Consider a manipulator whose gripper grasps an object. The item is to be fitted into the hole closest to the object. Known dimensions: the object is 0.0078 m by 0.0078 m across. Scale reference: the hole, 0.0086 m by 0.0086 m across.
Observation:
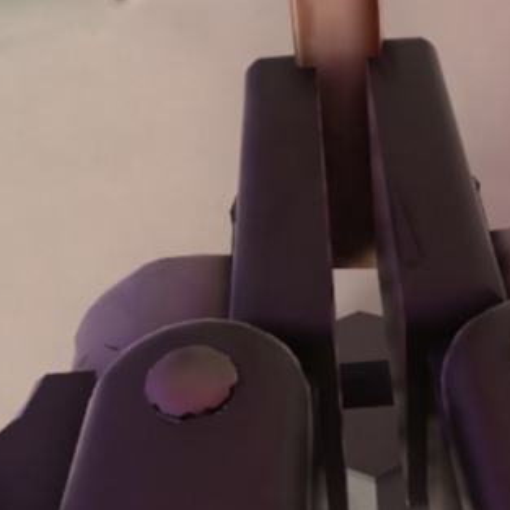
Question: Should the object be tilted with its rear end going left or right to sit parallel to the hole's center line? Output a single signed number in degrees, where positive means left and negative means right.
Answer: 0.0
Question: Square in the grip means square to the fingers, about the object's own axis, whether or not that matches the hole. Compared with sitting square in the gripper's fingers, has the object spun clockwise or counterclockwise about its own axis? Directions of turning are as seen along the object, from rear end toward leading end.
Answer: Clockwise
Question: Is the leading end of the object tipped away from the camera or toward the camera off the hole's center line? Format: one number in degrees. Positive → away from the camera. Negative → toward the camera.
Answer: 0.7
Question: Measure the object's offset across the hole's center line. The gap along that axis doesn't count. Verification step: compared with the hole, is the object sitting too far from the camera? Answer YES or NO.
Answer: NO
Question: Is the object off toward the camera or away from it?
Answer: toward
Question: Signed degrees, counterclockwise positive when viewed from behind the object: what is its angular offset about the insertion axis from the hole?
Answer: -7.0
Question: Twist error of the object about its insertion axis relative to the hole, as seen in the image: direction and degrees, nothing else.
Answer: clockwise 7.0°
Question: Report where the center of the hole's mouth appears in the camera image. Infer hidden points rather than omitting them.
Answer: (366, 383)
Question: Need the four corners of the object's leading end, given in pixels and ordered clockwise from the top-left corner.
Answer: (322, 232), (394, 231), (391, 271), (314, 272)
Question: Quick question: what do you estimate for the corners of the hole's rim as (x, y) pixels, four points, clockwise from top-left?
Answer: (329, 364), (398, 359), (405, 404), (331, 410)
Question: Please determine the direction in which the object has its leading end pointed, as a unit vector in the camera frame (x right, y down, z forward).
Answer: [0.08, 0.88, 0.47]
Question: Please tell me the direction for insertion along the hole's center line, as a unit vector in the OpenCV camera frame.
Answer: [0.08, 0.89, 0.45]
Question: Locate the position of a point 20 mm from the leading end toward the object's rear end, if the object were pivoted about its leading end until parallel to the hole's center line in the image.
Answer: (342, 69)
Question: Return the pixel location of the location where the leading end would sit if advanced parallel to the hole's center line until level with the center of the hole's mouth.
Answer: (367, 416)
